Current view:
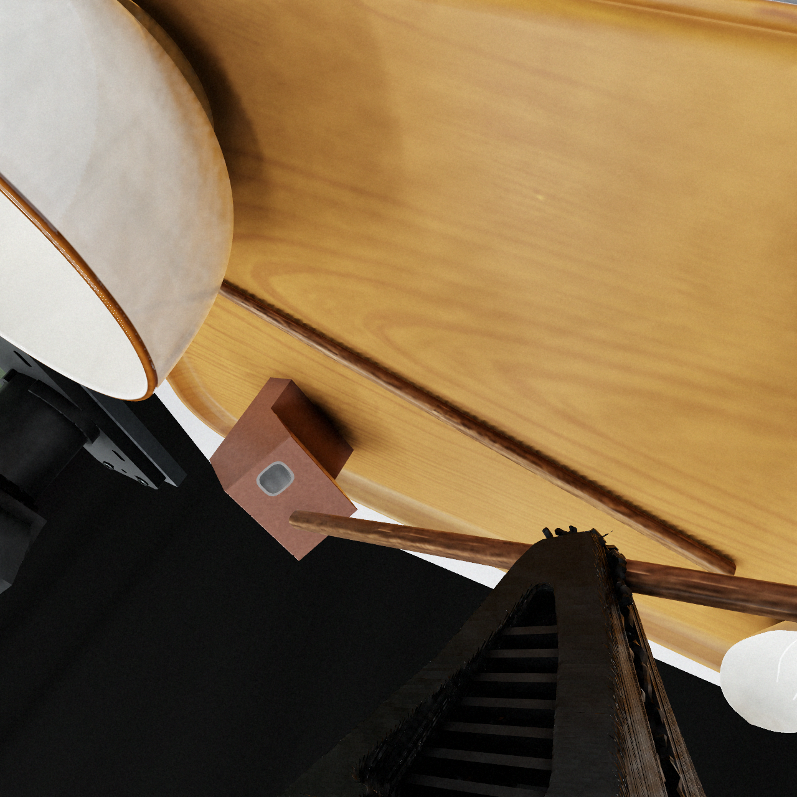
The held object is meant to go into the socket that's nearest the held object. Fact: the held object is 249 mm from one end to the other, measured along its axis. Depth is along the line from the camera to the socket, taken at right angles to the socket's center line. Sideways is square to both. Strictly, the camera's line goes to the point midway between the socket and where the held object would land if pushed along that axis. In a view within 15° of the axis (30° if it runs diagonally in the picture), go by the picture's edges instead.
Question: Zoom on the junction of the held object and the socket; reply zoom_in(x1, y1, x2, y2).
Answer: zoom_in(210, 420, 400, 610)
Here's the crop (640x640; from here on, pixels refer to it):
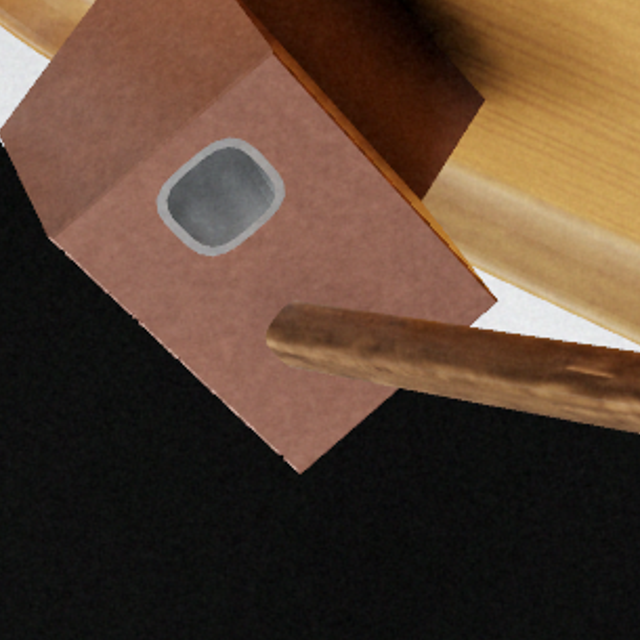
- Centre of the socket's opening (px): [221, 197]
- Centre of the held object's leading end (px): [291, 333]
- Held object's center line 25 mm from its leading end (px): [415, 354]
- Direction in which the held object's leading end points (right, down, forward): [-0.59, 0.06, 0.80]
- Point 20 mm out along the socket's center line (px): [275, 283]
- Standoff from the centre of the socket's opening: 31.4 mm
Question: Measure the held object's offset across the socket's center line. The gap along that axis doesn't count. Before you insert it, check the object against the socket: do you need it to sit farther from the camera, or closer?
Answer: Farther
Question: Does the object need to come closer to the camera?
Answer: No.
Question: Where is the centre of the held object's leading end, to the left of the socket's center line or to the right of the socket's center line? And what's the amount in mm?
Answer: Left, 1.4 mm
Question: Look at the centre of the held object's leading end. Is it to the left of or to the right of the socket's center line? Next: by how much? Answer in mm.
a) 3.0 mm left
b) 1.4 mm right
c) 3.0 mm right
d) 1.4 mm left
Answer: d
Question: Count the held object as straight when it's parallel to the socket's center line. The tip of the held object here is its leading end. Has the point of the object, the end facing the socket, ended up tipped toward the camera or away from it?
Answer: Away from it
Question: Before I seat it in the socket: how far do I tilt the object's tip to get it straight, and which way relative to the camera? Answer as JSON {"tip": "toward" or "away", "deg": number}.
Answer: {"tip": "toward", "deg": 17}
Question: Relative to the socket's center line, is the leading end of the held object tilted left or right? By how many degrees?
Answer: Left, 21°
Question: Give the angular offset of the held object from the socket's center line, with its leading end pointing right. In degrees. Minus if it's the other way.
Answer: -21
